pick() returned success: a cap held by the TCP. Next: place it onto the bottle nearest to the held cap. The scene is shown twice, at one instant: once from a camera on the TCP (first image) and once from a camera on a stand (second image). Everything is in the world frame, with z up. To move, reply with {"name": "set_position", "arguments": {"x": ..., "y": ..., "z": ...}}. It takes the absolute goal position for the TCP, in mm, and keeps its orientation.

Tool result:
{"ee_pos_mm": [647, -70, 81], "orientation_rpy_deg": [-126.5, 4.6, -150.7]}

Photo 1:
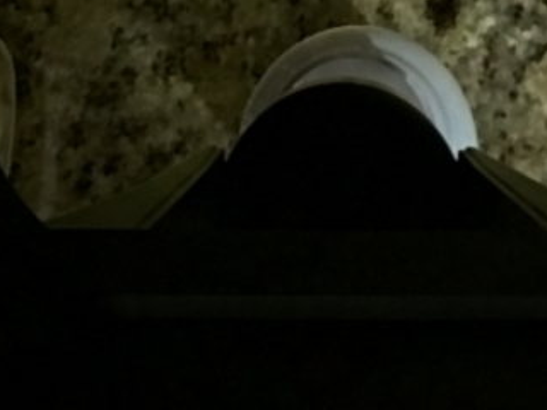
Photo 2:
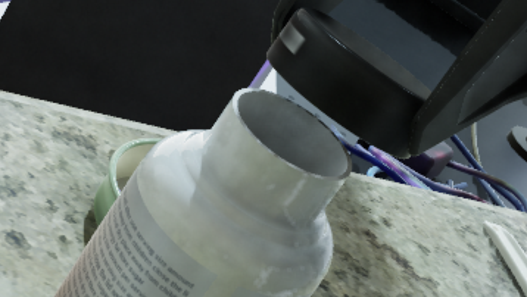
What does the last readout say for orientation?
[-126.5, 4.6, -150.7]
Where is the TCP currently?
[647, -70, 81]
